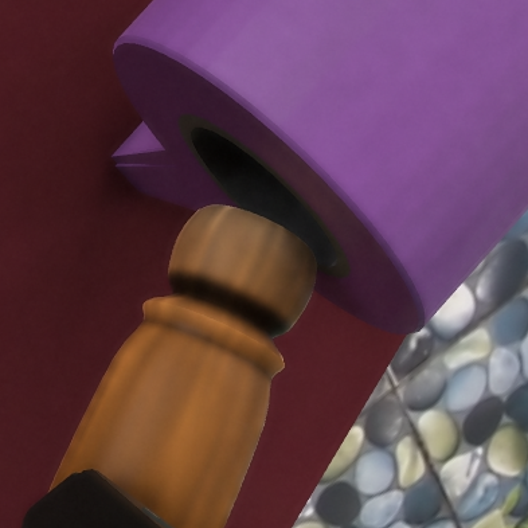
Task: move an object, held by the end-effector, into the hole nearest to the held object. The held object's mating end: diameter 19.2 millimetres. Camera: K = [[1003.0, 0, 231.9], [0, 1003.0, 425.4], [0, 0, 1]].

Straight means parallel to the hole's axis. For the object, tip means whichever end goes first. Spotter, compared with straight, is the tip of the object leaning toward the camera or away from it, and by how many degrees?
Away from the camera, 7°

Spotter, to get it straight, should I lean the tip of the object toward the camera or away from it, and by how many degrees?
Toward the camera, 7°

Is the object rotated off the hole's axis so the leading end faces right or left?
left

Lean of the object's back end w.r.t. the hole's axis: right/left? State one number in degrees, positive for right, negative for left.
17

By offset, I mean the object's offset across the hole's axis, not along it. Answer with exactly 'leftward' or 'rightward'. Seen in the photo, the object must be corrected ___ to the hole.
leftward

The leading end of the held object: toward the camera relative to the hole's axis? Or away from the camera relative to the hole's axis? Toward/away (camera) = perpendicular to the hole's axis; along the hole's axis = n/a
away
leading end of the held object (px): (260, 232)
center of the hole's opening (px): (263, 199)
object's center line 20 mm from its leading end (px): (196, 375)
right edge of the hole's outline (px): (334, 266)
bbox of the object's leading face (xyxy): [198, 197, 322, 264]
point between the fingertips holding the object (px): (180, 493)
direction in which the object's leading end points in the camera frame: [0.40, -0.91, 0.11]
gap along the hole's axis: 2.3 mm
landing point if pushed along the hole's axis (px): (272, 219)
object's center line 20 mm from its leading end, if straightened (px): (154, 349)
